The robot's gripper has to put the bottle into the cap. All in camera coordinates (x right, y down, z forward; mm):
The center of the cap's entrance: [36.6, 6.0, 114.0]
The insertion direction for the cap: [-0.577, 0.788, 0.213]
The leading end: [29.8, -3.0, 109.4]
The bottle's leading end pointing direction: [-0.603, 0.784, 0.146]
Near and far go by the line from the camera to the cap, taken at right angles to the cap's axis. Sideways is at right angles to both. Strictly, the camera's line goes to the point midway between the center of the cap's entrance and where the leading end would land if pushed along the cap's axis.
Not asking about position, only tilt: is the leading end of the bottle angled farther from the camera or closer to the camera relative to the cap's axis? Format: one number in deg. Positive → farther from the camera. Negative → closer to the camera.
-4.1

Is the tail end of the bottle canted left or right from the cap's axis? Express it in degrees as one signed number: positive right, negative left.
0.4

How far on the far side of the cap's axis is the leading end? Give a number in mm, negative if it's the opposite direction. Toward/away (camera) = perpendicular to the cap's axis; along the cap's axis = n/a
-6.3

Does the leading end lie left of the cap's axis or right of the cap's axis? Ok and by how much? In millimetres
Left, 9.6 mm
